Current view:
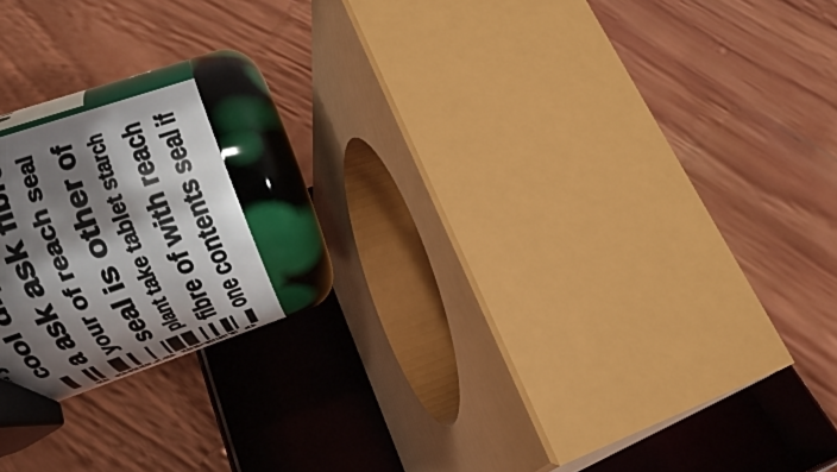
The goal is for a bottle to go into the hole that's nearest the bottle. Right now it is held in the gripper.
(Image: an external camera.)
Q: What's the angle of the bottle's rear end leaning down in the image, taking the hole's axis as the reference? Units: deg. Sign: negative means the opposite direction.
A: 2.3
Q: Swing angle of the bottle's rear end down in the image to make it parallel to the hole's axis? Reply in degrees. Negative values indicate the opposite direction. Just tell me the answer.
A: -2.3
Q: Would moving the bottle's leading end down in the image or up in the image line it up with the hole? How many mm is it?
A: Down, 24 mm
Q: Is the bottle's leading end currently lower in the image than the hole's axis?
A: No
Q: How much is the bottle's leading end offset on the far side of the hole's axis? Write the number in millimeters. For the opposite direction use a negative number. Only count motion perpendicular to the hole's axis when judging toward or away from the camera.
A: 20
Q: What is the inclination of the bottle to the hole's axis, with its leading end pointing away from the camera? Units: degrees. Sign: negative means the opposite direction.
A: -5.6
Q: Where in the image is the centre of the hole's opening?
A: (396, 283)
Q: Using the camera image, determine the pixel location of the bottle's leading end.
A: (296, 172)
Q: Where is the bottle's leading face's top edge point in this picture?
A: (253, 55)
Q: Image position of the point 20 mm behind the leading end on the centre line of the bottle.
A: (190, 207)
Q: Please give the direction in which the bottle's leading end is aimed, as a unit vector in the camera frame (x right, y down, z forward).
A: [0.92, -0.34, 0.20]
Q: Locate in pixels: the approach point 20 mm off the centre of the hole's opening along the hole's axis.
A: (280, 322)
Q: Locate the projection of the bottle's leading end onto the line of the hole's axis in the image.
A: (354, 297)
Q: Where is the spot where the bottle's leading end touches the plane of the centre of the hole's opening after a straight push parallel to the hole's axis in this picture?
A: (333, 161)
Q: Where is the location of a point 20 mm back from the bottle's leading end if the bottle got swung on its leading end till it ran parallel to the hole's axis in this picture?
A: (188, 202)
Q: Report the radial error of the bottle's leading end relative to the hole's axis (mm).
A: 31 mm
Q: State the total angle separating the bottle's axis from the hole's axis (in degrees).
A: 6.1 degrees
